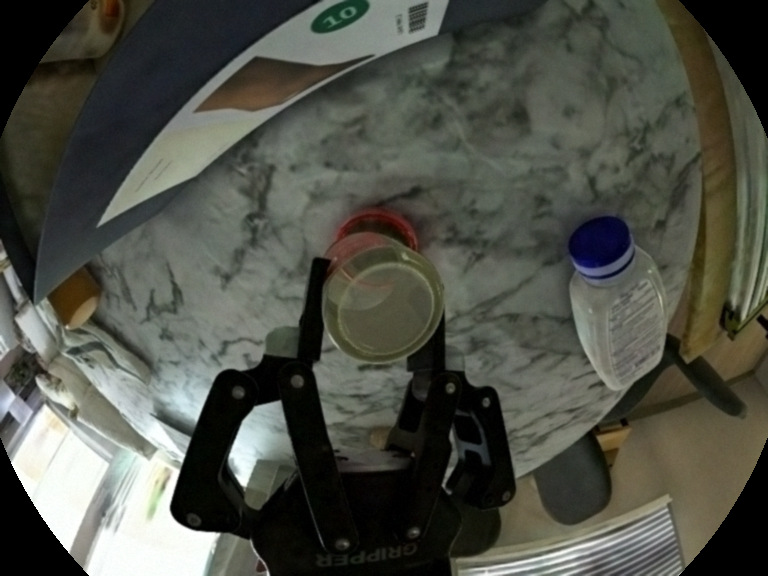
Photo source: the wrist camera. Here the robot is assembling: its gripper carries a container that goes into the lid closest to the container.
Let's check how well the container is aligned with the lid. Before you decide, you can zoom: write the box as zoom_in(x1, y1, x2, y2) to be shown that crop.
zoom_in(270, 180, 460, 370)
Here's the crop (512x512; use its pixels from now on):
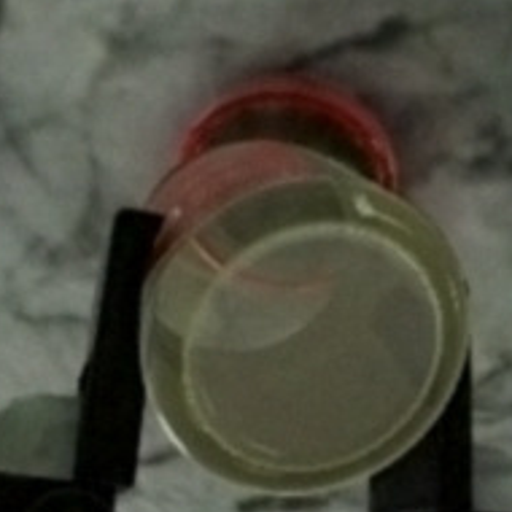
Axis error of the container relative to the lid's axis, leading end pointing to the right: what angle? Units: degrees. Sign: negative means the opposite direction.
-16
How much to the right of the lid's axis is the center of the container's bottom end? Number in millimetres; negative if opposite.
-4.2
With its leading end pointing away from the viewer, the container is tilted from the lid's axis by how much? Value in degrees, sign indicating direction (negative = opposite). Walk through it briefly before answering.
Leading end at (243, 249)
30 mm back along its center line: (283, 307)
If it were straight, that would be at (211, 347)
The difference has a component of 48.4 px toward the viewer
At about 5.42 px/mm, that's 48.4 / 5.42 = 8.9 mm
Its back end leans asin(8.9 / 30) = 17° that way, so its leading end points away from the viewer
Final answer: +17
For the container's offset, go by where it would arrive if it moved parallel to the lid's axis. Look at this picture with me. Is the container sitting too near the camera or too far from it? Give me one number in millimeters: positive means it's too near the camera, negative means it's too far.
-5.3 mm
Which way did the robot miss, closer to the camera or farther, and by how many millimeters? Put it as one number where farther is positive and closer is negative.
+5.3 mm
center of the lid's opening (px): (282, 199)
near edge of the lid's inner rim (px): (312, 105)
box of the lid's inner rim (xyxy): [182, 100, 386, 287]
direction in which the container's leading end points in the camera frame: [-0.27, -0.33, 0.90]
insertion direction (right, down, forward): [0.09, -0.53, 0.84]
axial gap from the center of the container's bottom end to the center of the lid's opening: 14.0 mm
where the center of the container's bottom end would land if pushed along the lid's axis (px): (254, 215)
